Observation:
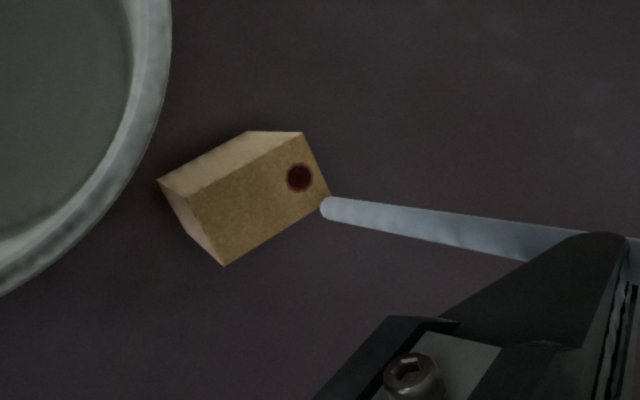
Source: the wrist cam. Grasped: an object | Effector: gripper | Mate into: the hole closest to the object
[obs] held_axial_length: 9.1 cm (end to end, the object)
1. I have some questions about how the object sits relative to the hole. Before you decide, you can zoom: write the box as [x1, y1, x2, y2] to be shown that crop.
[260, 150, 420, 310]
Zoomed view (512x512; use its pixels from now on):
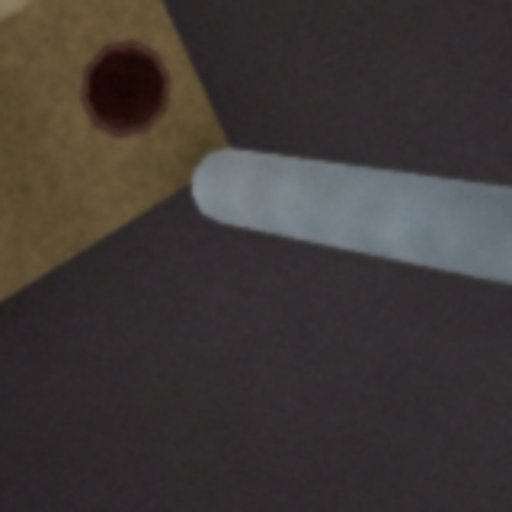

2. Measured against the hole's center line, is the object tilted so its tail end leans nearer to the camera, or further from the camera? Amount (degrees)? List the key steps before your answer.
Leading end at (219, 184)
30 mm back along its center line: (439, 223)
If it were straight, that would be at (408, 243)
The difference has a component of 26.0 px further from the camera
At about 11.77 px/mm, that's 26.0 / 11.77 = 2.2 mm
Its tail end leans asin(2.2 / 30) = 4° that way, so its leading end points nearer to the camera
Final answer: further, 4°

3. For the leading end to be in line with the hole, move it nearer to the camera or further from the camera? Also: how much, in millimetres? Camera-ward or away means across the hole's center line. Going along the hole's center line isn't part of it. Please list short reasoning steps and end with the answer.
Leading end at (219, 184), hole at (126, 89)
Gap along the axis ≈ 0.9 mm
Pushed straight in, it lands at (214, 183)
Its miss has a component of 109.9 px further from the camera
Scale that way ≈ 10.55 px/mm
Offset = 109.9 / 10.55 = 10.4 mm
Final answer: nearer, 10.4 mm

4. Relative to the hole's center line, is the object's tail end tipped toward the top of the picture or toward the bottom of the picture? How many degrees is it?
up, 4°
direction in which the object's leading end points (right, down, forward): [-0.51, -0.08, 0.86]
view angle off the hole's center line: 24°
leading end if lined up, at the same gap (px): (130, 90)
